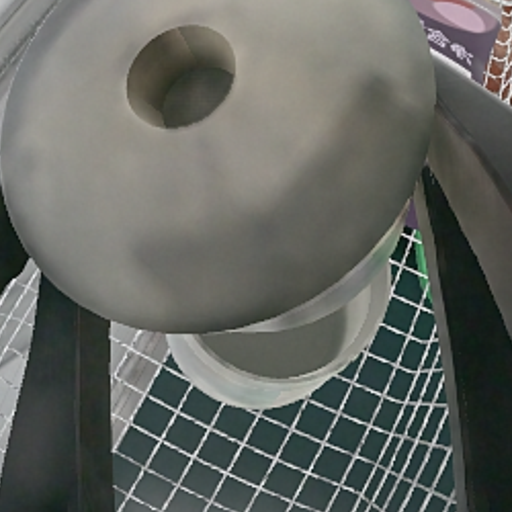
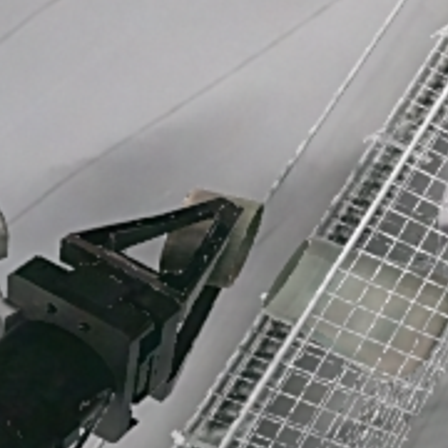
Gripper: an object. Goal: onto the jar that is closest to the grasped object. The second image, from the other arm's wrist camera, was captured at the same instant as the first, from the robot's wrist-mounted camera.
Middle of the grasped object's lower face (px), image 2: [246, 244]
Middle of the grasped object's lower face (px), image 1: [258, 179]

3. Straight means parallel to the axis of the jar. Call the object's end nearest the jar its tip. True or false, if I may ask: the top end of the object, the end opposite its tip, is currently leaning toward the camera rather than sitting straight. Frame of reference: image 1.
True

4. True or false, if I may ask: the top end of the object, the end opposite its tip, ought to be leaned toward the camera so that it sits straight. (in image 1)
False
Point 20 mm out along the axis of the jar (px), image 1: [298, 247]
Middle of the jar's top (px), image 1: [285, 272]
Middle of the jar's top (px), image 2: [285, 272]
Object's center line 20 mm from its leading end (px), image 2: [207, 236]
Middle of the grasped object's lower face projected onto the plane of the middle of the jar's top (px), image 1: [251, 224]
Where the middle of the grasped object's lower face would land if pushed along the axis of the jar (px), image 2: [289, 262]
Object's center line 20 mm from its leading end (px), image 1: [224, 134]

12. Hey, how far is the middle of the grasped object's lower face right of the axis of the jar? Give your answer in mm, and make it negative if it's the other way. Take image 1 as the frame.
-9.5

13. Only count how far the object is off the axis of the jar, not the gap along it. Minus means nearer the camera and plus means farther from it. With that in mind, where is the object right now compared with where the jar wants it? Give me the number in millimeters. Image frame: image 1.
+7.9 mm

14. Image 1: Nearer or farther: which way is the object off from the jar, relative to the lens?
Farther

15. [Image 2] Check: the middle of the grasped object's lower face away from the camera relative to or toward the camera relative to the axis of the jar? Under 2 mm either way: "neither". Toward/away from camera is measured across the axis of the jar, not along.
Away

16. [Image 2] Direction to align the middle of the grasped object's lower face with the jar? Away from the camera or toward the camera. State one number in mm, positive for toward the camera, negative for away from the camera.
11.1
